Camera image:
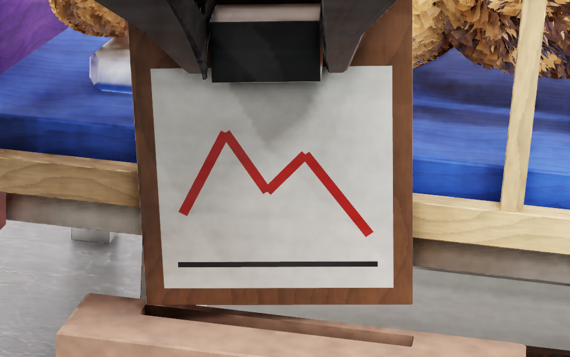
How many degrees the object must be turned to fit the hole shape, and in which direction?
6° clockwise
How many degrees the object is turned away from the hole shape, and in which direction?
6° counterclockwise
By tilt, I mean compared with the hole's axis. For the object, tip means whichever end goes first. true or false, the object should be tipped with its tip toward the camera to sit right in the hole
true
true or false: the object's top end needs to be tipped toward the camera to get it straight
false
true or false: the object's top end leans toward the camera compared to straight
true
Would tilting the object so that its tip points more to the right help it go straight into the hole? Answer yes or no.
no
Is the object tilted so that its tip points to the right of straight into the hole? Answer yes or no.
yes
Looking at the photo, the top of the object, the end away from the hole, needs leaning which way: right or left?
right
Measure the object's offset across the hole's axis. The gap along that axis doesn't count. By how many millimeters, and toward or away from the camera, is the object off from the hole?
3 mm away from the camera.
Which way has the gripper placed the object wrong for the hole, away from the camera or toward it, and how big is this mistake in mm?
Away from the camera, 3 mm.
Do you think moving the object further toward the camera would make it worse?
No
